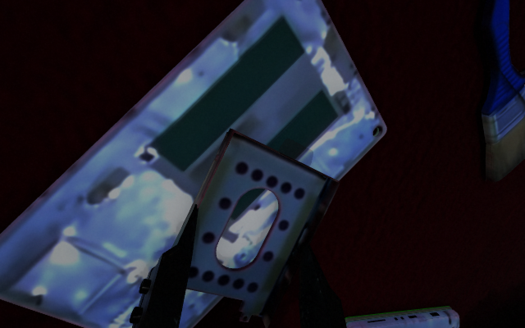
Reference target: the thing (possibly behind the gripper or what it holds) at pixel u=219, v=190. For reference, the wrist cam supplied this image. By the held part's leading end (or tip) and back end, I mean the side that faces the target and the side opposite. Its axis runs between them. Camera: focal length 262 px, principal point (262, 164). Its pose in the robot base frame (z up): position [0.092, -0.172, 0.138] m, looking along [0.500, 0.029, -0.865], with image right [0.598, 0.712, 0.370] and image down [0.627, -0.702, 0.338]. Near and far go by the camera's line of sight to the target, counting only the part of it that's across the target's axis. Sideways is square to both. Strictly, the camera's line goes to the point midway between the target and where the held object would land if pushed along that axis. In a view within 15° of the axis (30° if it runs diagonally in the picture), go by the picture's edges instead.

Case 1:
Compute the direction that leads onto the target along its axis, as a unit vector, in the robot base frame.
[0.00, 0.00, -1.00]
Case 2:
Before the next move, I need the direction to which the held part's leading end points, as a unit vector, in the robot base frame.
[0.14, -0.05, -0.99]
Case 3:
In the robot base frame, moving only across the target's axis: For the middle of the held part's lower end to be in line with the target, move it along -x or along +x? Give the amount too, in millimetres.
28 mm -x
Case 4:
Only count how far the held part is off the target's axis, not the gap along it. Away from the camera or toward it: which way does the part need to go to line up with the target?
toward
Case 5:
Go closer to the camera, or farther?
Closer.
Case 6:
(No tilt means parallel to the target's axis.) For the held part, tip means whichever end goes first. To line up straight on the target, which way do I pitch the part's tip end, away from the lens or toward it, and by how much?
Toward the lens, 8.7°
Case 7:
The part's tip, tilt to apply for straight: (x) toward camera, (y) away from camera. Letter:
x
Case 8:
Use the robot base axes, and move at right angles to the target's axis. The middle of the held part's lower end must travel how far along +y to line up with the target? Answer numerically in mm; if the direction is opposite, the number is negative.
9
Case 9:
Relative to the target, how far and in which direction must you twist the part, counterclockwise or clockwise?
Twist it 19.9° clockwise.
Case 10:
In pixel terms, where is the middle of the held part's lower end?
(244, 236)
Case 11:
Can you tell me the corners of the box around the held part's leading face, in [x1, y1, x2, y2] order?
[144, 127, 332, 324]
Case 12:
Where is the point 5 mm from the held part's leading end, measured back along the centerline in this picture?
(246, 241)
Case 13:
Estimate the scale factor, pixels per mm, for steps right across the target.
1.8
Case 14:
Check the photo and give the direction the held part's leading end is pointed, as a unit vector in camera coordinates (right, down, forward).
[-0.31, -0.21, 0.93]
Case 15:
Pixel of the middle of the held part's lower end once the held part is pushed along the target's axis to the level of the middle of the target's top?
(239, 226)
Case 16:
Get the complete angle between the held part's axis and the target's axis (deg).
8.7
